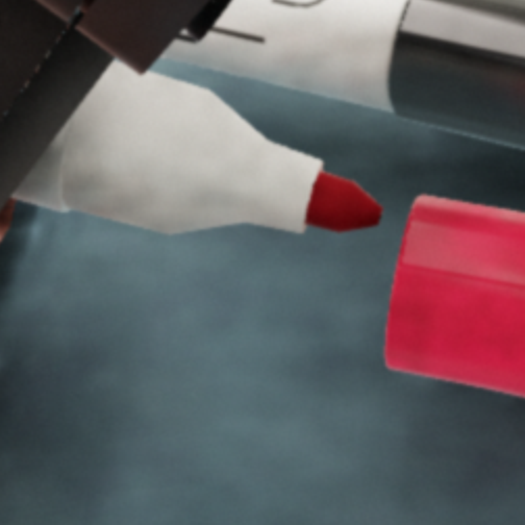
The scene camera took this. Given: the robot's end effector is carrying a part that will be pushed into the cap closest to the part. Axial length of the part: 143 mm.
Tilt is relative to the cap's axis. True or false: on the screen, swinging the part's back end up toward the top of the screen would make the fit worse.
True
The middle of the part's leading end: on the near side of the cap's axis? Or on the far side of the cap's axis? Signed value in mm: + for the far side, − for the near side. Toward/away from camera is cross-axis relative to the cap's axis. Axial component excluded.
1.5
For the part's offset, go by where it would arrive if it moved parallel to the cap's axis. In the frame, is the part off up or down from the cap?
up
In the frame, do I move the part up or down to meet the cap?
down
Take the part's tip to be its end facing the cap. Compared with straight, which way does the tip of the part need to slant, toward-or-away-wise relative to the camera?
Toward the camera
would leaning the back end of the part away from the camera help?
yes
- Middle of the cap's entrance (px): x=402, y=280
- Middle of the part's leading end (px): x=380, y=216
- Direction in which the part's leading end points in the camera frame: [0.96, 0.28, -0.04]
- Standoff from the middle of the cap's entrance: 3.0 mm
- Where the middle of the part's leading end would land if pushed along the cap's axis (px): x=415, y=223
